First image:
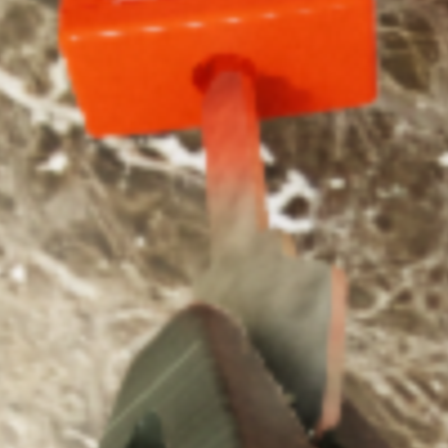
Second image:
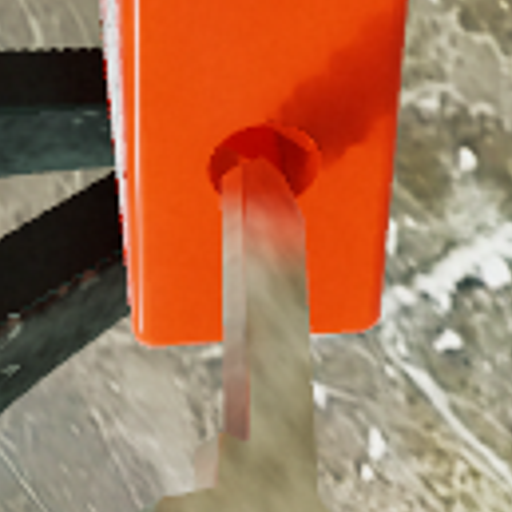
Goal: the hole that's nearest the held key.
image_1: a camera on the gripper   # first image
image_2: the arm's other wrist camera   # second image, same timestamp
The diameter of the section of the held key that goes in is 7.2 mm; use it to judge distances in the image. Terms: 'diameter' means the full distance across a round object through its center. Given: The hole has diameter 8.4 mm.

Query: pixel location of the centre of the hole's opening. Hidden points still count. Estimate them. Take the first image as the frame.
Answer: x=224, y=75
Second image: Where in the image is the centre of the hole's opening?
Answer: x=264, y=166
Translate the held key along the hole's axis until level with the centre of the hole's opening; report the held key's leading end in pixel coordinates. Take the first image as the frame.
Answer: x=224, y=74
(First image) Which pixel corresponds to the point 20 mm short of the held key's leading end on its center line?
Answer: x=236, y=193
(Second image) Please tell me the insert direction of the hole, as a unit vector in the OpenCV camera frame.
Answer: [-0.11, -0.69, 0.72]
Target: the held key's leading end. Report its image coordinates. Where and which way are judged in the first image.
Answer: x=225, y=78
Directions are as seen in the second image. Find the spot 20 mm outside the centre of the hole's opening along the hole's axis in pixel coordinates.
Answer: x=300, y=368
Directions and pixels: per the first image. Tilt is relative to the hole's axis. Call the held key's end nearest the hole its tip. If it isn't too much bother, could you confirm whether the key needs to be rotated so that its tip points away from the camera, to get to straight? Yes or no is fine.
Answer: No
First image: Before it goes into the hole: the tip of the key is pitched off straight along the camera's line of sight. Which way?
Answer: Away from the lens
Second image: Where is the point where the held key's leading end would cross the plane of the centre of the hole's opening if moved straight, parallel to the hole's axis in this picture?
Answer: x=261, y=165
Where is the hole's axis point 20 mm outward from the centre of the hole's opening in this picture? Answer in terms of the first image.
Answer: x=234, y=201
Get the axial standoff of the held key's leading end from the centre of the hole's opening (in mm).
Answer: 0.7
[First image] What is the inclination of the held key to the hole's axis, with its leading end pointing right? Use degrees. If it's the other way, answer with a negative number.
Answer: -1
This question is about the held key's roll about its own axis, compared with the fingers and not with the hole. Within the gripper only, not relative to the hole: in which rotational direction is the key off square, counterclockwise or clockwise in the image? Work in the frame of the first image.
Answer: Clockwise
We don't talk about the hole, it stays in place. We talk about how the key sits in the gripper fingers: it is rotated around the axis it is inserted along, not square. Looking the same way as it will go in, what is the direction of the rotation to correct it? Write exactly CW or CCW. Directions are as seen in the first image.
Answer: CCW
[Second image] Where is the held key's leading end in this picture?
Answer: x=262, y=172
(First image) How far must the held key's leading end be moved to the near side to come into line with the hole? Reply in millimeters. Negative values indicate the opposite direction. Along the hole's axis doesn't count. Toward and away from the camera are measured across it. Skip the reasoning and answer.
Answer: -0.2
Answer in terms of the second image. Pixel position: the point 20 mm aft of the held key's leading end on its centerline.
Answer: x=268, y=373
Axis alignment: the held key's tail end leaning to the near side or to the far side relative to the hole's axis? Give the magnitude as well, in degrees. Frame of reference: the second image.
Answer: 2° to the near side
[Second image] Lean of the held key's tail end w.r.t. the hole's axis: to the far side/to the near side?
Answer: near side
